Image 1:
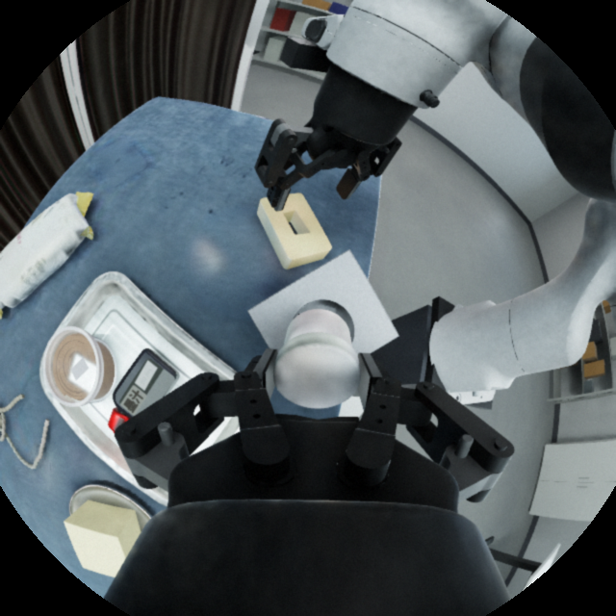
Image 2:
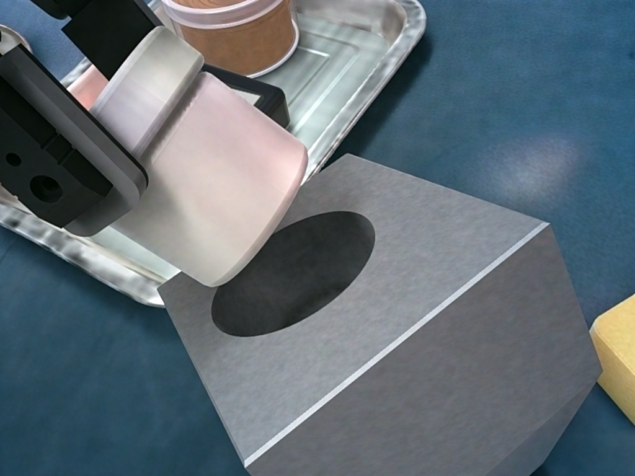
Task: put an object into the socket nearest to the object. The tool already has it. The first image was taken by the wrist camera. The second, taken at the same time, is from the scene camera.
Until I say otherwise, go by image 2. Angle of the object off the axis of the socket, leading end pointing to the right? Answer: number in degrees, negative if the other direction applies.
22
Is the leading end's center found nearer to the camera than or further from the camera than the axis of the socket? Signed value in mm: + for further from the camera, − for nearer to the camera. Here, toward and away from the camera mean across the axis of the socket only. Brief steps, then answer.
Leading end at [259, 217], socket at [290, 268]
Gap along the axis ≈ 17.1 mm
Pushed straight in, it lands at [289, 263]
Its miss has a component of 4.8 px further from the camera
Scale that way ≈ 1.63 px/mm
Offset = 4.8 / 1.63 = 2.9 mm
Answer: 2.9
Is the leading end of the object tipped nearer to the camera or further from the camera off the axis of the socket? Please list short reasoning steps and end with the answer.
If it were straight, the object would be seen about 67° from end-on
It's seen about 77° from end-on
Its rear end leans 77 - 67 = 10° further from the camera, so its leading end points nearer to the camera
Answer: Nearer
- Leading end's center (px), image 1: [318, 335]
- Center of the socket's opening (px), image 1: [322, 331]
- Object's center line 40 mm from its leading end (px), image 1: [317, 370]
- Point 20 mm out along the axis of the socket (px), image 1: [322, 335]
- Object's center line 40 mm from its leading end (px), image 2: [134, 131]
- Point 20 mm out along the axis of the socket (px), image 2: [255, 213]
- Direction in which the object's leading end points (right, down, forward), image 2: [0.78, 0.54, 0.32]
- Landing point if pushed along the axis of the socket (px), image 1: [318, 332]
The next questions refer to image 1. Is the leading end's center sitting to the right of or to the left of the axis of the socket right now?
Left
